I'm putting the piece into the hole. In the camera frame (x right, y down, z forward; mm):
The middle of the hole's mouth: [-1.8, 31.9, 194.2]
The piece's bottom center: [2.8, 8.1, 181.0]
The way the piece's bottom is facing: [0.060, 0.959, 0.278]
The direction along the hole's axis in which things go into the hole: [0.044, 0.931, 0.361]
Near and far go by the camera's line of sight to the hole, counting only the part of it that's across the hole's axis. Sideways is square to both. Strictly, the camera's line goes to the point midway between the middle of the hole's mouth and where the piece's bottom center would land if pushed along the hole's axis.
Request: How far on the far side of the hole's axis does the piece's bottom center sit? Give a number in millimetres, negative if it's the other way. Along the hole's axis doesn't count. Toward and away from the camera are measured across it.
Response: -3.8
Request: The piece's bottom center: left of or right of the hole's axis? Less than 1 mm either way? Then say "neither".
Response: Right
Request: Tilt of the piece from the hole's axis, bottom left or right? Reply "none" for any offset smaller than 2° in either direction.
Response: none
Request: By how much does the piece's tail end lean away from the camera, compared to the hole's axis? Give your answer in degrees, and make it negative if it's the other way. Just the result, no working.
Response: 5.0
